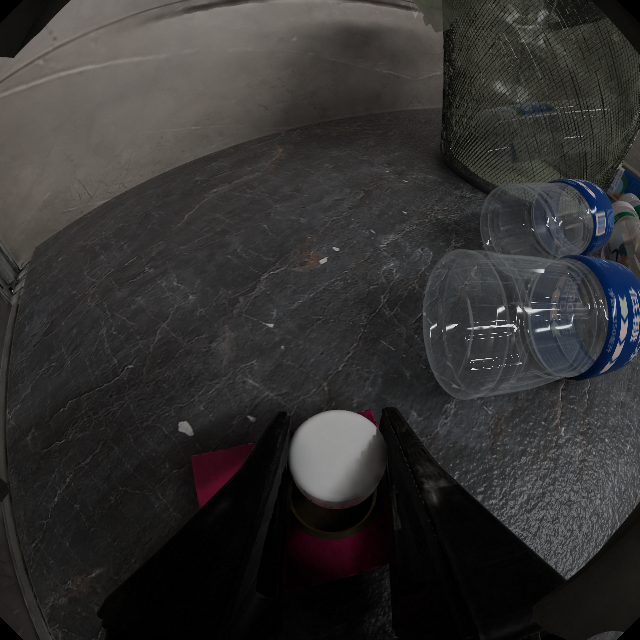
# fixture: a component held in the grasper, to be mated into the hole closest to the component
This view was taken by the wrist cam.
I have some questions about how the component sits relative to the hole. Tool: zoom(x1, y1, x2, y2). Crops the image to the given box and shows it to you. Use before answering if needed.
zoom(230, 350, 420, 540)
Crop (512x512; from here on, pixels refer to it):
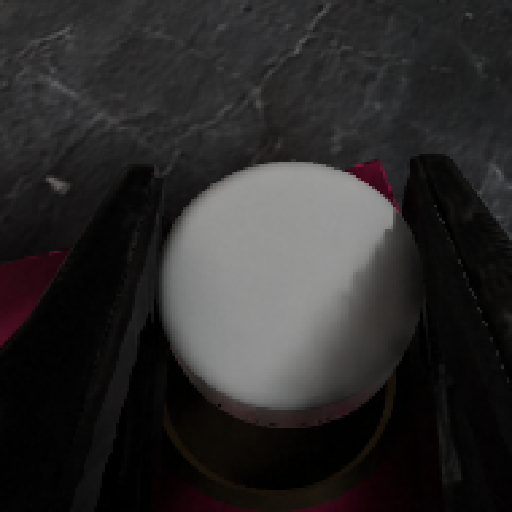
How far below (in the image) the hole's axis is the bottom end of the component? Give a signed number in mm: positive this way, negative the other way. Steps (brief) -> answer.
Leading end at (289, 313), hole at (274, 379)
Gap along the axis ≈ 7.8 mm
Pushed straight in, it lands at (288, 322)
Its miss has a component of 57.4 px up in the image
Scale that way ≈ 7.2 px/mm
Offset = 57.4 / 7.2 = 8.0 mm
Final answer: -8.0
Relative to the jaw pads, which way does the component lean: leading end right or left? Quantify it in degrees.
0°
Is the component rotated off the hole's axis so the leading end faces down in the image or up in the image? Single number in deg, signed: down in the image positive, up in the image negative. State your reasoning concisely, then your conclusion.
Leading end at (289, 313)
10 mm back along its center line: (289, 292)
If it were straight, that would be at (289, 300)
The difference has a component of 8.3 px up in the image
At about 8.41 px/mm, that's 8.3 / 8.41 = 1.0 mm
Its upper end leans asin(1.0 / 10) = 6° that way, so its leading end points down in the image
Final answer: 6
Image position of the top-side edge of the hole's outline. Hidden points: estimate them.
(273, 266)
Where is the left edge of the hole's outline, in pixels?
(154, 378)
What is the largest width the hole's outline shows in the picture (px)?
242 px
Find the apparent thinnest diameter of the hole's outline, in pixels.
227 px
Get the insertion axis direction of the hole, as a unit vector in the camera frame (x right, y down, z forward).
[0.05, 0.60, 0.80]
